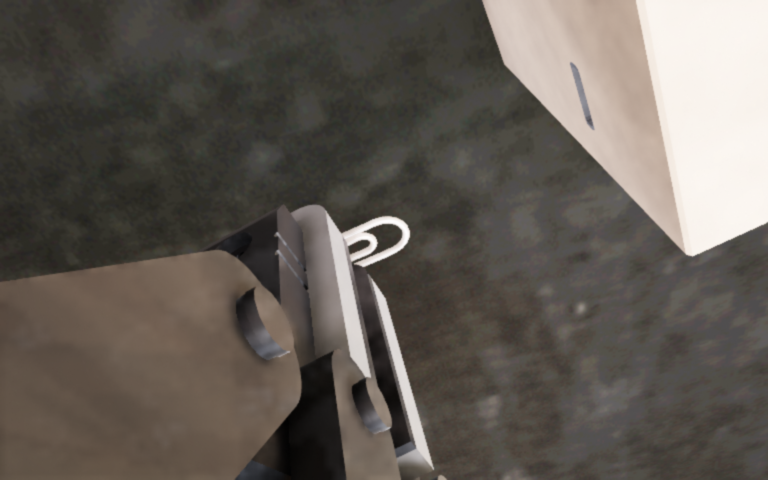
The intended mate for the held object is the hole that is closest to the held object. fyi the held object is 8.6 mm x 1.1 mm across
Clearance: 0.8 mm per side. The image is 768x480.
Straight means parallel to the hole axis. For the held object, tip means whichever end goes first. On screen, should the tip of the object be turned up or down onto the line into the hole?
up
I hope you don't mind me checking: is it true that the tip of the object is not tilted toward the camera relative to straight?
No
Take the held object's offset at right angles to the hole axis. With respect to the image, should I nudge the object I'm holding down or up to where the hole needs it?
up
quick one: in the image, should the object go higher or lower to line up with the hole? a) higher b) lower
a
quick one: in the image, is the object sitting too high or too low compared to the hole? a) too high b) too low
b
